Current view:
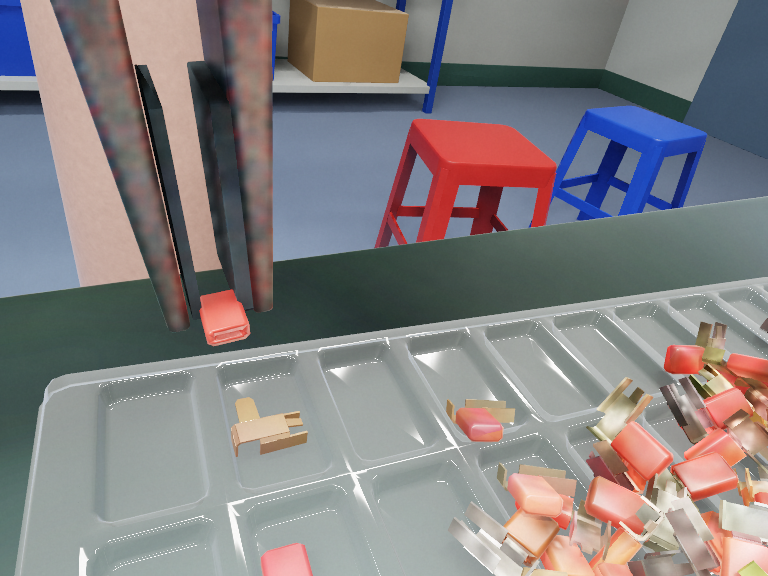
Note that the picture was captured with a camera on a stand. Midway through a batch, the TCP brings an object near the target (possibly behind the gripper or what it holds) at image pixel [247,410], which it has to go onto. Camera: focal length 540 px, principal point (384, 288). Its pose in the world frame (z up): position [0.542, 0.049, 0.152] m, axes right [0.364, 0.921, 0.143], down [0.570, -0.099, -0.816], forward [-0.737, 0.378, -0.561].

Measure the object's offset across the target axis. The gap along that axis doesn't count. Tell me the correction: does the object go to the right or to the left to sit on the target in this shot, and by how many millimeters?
To the right, 4.4 millimeters

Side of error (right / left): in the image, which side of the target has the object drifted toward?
Left

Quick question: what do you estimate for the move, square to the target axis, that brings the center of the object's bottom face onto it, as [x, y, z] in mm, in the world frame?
[-0.2, 4.5, 0.0]

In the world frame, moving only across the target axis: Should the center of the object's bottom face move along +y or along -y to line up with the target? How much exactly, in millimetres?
4.5 mm +y

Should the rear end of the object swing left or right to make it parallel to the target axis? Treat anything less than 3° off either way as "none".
right

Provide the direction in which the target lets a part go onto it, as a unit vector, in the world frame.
[0.00, 0.00, -1.00]

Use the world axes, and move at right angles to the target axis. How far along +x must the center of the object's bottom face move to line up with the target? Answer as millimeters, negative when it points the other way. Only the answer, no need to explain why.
-0.2

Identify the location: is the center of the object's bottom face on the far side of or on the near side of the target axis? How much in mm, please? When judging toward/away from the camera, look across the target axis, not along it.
0.9 mm to the near side
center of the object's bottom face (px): (224, 324)

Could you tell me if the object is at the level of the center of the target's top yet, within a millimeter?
no
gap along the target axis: 26.1 mm
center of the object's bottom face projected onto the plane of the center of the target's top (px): (227, 414)
